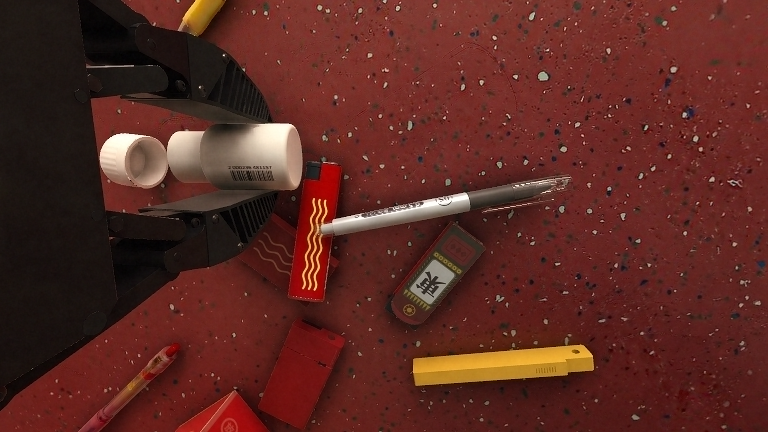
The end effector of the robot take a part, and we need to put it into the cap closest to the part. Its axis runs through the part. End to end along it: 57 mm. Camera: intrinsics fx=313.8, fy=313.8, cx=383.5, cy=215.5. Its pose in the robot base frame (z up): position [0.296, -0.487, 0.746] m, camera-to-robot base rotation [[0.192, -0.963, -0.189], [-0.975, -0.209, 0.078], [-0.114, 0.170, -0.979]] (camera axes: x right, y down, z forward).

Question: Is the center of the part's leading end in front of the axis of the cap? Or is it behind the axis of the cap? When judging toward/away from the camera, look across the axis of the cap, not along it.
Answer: In front
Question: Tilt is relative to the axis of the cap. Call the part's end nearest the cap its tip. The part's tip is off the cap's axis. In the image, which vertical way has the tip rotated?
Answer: Down
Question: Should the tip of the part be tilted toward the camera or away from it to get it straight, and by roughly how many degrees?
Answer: Away from the camera, 7°
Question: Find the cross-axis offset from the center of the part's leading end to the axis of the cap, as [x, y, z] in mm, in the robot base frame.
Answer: [-7.3, -0.5, -15.5]
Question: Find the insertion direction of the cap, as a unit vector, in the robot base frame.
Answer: [-0.06, 1.00, 0.00]
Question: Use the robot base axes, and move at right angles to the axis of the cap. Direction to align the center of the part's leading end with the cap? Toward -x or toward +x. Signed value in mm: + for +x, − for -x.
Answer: -7.3
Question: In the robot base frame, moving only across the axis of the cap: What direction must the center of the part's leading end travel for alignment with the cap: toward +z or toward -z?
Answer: -z
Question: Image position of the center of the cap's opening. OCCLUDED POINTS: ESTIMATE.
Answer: [148, 162]
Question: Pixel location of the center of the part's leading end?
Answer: [184, 157]
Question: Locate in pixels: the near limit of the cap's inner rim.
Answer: [127, 160]
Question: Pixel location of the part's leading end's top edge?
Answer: [182, 131]
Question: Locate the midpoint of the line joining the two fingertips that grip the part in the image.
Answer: [255, 157]
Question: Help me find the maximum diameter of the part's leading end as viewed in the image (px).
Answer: 52
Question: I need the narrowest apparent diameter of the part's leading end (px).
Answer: 31
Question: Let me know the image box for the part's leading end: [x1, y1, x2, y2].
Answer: [167, 131, 198, 182]
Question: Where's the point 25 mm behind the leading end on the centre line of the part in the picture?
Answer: [232, 157]
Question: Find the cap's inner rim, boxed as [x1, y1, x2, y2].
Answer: [127, 139, 166, 185]
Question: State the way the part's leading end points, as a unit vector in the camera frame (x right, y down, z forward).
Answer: [-1.00, 0.00, -0.01]
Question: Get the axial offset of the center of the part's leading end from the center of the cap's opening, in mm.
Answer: 34.7
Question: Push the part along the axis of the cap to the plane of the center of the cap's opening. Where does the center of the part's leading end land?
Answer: [123, 148]
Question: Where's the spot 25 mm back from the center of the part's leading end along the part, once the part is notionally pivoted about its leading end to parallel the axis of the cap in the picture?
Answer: [229, 163]
